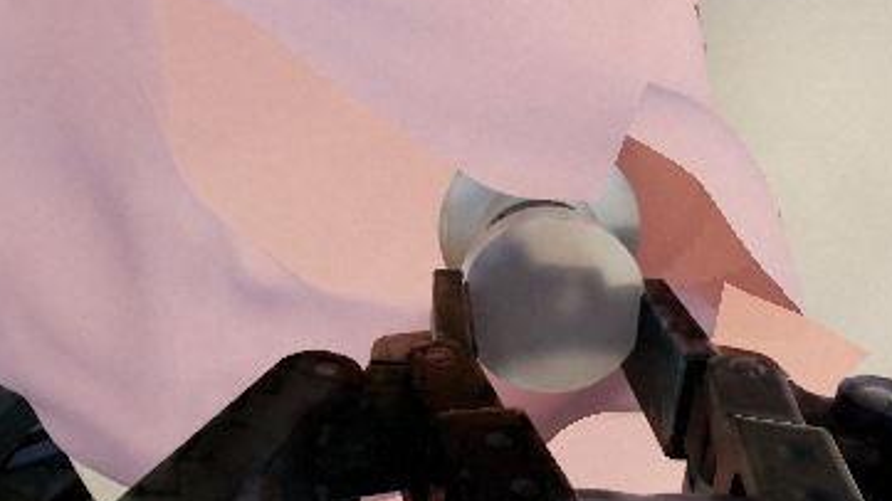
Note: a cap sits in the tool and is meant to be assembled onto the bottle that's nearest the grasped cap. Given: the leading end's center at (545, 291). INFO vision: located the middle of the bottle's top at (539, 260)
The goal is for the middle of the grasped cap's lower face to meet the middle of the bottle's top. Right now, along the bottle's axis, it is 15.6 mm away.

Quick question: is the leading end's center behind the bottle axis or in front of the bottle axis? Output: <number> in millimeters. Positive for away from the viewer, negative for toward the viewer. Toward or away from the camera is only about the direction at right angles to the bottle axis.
2.6
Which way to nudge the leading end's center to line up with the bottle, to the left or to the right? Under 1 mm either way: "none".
none
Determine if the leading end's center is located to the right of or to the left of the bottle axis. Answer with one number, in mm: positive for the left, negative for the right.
-0.3
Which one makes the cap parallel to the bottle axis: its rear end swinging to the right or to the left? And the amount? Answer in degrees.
left, 4.7°
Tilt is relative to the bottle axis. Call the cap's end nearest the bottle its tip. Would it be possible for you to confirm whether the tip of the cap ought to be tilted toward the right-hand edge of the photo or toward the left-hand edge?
It ought to be tilted toward the right-hand edge.
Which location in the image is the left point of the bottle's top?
(477, 267)
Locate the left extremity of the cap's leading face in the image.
(459, 302)
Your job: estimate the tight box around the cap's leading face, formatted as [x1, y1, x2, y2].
[459, 206, 633, 371]
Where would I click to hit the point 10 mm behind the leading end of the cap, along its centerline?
(551, 304)
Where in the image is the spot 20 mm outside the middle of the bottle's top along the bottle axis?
(543, 287)
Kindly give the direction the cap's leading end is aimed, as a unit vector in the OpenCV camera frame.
[0.05, -0.22, 0.97]
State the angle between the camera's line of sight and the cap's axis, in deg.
18.4°
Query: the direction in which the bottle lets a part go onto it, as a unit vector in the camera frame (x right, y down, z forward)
[0.13, -0.27, 0.96]
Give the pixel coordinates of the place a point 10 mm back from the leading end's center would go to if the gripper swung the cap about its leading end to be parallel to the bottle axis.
(547, 306)
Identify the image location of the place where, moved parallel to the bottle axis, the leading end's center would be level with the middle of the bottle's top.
(542, 269)
